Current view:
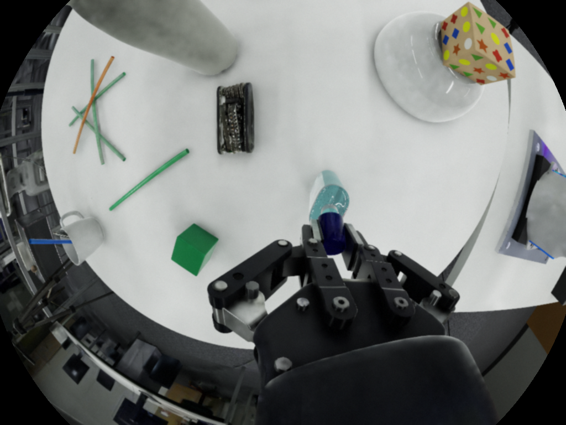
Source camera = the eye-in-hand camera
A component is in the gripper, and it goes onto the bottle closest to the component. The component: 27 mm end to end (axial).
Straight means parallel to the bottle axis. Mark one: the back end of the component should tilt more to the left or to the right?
right

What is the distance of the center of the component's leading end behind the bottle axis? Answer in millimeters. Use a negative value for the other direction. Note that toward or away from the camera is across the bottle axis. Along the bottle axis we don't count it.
1.9

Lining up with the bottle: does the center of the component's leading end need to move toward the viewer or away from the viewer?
Toward

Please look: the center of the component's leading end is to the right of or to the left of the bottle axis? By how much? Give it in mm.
0.4 mm left

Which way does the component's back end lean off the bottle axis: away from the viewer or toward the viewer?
Away

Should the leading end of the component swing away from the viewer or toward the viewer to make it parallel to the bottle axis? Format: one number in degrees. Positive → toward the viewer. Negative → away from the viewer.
-27.2
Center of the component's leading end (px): (330, 220)
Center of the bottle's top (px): (329, 212)
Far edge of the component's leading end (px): (332, 228)
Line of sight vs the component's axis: 50.6°
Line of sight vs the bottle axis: 20.8°

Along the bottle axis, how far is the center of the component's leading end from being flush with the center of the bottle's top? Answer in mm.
Unclear from this far: roughly 5 to 24 mm. A closer look would help.
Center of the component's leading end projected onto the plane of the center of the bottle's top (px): (329, 214)
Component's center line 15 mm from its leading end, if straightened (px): (331, 228)
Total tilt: 27.9°
